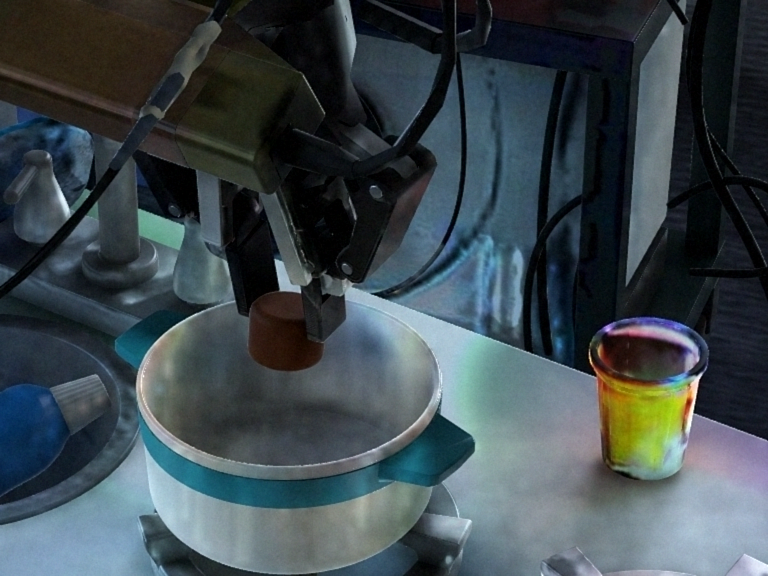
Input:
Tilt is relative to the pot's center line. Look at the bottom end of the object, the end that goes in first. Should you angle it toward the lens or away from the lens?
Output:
away
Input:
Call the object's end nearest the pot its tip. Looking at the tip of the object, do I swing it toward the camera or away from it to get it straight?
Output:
Away
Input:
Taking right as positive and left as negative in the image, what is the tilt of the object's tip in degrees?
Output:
-5°
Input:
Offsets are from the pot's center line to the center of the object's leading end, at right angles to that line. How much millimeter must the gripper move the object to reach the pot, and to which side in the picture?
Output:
1 mm to the right
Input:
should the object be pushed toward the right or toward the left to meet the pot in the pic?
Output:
toward the right
